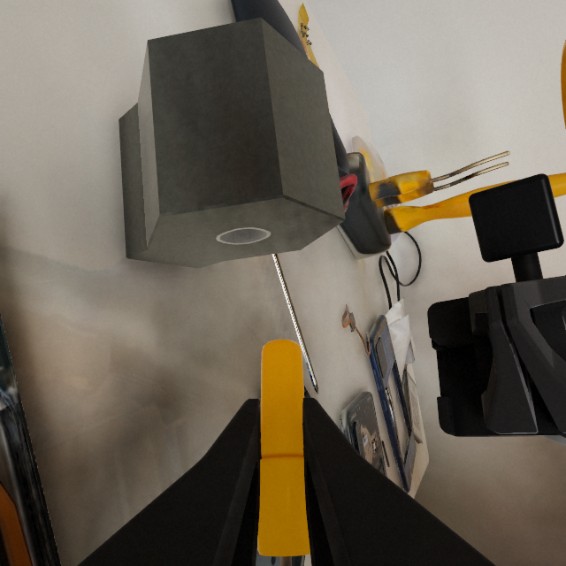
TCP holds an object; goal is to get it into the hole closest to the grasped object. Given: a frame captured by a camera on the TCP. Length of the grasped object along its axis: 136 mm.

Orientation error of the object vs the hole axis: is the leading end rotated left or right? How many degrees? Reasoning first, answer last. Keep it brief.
Leading end at (281, 343)
50 mm back along its center line: (285, 547)
If it were straight, that would be at (303, 532)
The difference has a component of 20.2 px left
At about 4.01 px/mm, that's 20.2 / 4.01 = 5.0 mm
Its back end leans asin(5.0 / 50) = 6° that way, so its leading end points right
=> right, 6 degrees
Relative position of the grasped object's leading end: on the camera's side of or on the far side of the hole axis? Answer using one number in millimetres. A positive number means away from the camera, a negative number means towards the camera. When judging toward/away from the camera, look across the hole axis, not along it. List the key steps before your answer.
Leading end at (281, 343), hole at (243, 236)
Gap along the axis ≈ 32.9 mm
Pushed straight in, it lands at (268, 233)
Its miss has a component of 0.7 px towards the camera
Scale that way ≈ 0.99 px/mm
Offset = 0.7 / 0.99 = 0.7 mm
=> -0.7
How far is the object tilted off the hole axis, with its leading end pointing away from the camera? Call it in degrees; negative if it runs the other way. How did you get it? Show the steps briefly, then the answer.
If it were straight, the object would be seen about 87° from end-on
It's seen about 71° from end-on
Its back end leans 87 - 71 = 16° towards the camera, so its leading end points away from the camera
=> 16
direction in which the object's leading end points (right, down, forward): [-0.02, -0.90, 0.44]
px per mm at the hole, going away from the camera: 1.0
